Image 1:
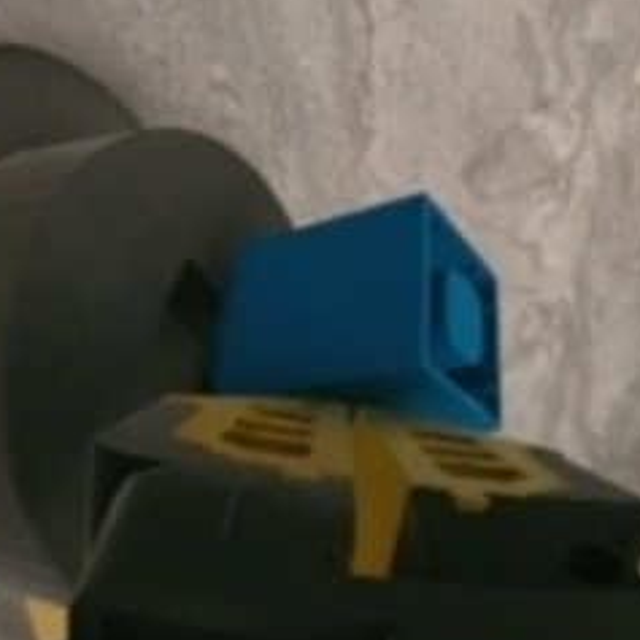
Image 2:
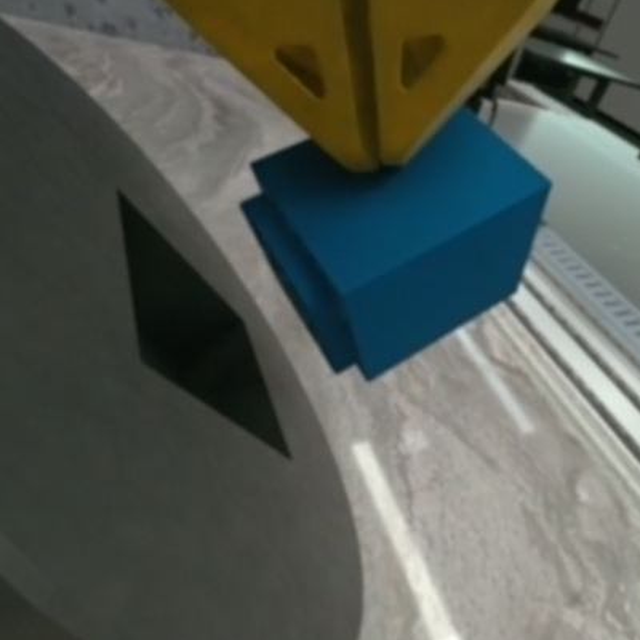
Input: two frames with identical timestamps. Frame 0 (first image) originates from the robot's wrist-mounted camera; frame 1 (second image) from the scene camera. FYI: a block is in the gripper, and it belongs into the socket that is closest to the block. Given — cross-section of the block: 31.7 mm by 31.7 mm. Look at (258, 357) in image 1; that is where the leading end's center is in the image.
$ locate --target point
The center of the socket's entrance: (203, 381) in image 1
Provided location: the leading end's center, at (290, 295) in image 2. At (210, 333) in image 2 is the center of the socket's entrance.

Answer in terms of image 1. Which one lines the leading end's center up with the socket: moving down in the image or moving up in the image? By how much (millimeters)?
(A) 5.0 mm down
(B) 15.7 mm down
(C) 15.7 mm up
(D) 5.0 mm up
A
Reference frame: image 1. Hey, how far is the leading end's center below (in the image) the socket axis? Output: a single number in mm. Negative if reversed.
-5.0
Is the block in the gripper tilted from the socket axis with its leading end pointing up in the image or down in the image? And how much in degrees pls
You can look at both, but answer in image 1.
9 degrees down
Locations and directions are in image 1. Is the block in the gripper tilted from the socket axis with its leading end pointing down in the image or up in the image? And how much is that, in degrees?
9 degrees down
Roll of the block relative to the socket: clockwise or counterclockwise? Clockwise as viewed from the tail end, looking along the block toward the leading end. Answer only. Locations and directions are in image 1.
counterclockwise
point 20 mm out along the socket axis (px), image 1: (288, 383)
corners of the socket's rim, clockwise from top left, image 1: (187, 254), (272, 356), (219, 501), (116, 412)
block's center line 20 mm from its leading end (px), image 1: (348, 340)
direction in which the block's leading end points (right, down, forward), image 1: [-0.84, 0.30, 0.45]
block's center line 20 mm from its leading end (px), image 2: (386, 246)
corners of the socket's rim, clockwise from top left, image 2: (116, 186), (243, 319), (293, 462), (140, 361)
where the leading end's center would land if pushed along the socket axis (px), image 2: (220, 332)
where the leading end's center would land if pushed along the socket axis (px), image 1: (201, 356)
